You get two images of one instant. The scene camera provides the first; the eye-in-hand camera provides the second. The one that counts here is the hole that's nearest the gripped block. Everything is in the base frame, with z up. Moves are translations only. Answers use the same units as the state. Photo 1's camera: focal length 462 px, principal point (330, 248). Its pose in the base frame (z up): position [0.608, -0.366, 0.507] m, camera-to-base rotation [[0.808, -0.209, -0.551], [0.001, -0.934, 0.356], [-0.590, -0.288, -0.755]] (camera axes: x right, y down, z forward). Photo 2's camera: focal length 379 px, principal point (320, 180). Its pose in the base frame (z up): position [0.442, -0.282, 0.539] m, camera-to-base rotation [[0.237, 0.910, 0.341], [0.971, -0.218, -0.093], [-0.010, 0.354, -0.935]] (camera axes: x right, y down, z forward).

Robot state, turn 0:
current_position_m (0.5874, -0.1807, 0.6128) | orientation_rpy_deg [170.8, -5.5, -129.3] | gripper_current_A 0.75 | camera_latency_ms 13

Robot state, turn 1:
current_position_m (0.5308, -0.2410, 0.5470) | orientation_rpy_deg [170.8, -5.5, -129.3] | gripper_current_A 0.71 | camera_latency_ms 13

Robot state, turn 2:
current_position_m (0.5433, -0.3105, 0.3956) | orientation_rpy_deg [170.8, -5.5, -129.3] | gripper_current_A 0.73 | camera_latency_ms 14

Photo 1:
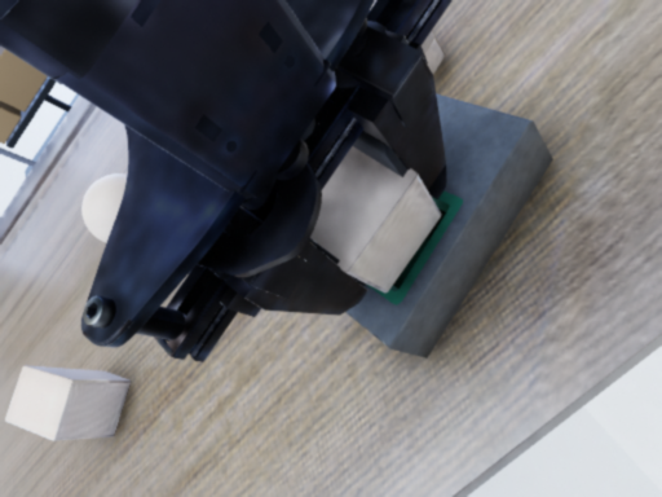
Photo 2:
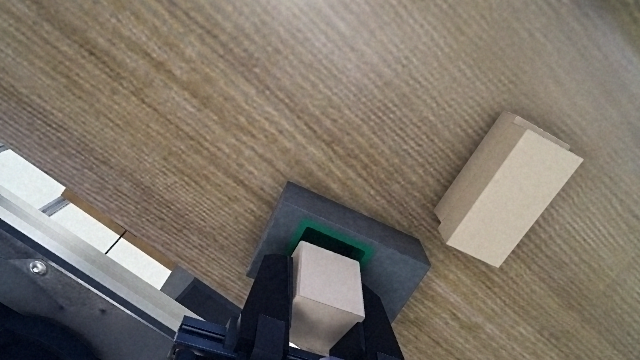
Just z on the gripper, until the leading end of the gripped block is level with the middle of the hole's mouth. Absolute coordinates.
(0.5433, -0.3105, 0.3896)
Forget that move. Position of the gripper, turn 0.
(0.5874, -0.1807, 0.6128)
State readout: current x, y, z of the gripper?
(0.5433, -0.3105, 0.3956)
